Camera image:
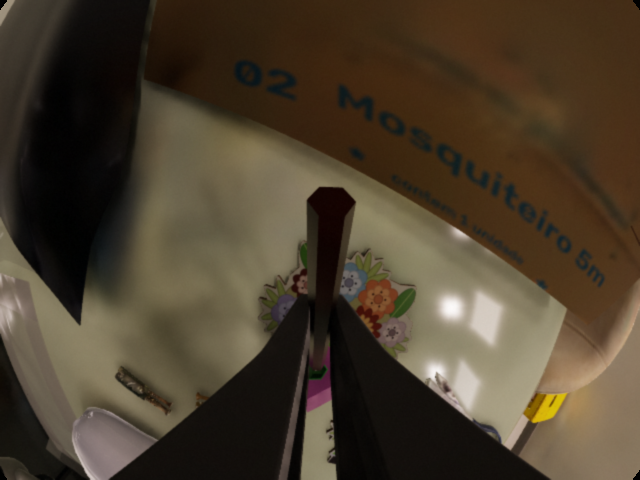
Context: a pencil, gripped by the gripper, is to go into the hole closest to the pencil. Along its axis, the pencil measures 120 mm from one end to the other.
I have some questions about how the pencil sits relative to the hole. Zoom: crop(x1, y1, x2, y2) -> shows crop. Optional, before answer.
crop(270, 320, 370, 420)
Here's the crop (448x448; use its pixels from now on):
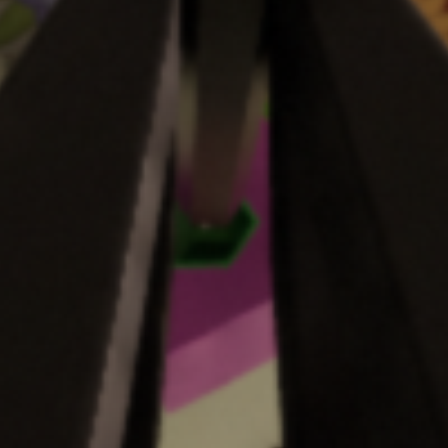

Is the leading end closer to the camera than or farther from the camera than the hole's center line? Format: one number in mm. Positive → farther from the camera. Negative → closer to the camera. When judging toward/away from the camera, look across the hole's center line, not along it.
0

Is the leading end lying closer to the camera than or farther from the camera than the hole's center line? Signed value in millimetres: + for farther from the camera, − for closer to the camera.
0

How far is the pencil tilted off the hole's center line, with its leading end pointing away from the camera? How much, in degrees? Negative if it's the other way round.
9

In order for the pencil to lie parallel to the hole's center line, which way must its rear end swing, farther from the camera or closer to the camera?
Farther

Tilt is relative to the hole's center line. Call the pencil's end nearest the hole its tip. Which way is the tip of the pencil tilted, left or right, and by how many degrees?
Left, 3 degrees

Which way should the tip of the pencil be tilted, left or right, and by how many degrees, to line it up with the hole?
Right, 3 degrees

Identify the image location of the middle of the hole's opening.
[203, 223]

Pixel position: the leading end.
[207, 223]

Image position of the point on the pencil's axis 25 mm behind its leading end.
[211, 174]

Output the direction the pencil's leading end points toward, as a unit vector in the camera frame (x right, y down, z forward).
[-0.03, 0.63, 0.78]

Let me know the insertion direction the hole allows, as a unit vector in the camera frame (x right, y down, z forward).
[0.04, 0.73, 0.68]

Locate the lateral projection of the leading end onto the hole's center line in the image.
[203, 220]

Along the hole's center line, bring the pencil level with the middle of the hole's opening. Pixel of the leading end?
[207, 226]

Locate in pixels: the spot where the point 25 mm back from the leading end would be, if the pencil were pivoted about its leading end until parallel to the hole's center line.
[193, 142]

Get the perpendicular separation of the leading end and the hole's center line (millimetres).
1
